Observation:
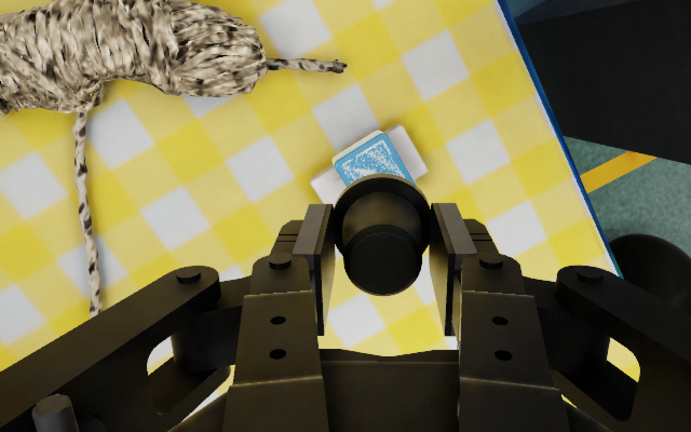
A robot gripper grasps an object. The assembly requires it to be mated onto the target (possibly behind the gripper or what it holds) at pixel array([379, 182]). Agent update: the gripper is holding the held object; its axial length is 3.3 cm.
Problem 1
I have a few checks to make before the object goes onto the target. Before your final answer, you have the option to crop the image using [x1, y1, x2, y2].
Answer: [210, 60, 480, 330]
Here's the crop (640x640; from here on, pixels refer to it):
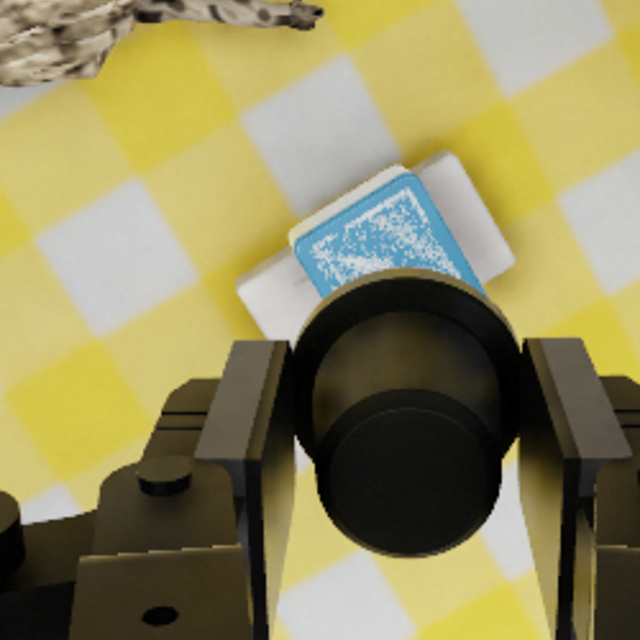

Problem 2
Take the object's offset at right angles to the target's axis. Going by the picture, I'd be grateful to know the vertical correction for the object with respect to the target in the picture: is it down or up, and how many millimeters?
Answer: Down, 9.8 mm

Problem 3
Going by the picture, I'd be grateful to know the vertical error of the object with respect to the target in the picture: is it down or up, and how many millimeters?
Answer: Up, 9.8 mm

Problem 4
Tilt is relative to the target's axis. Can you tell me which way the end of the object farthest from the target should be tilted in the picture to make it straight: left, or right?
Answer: Right

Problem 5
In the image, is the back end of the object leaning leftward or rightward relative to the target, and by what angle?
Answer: Leftward, 9.0°

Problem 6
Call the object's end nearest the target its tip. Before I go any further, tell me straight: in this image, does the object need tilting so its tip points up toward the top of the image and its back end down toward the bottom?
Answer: No
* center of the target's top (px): (401, 289)
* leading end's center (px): (406, 377)
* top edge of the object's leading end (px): (408, 264)
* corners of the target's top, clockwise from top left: (287, 245), (413, 166), (510, 333), (389, 407)
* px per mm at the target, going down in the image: 4.5
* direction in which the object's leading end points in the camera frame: [0.05, -0.33, 0.94]
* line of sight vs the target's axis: 14.8 degrees
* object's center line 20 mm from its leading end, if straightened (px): (434, 422)
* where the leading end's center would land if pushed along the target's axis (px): (322, 246)
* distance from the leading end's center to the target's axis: 19.9 mm
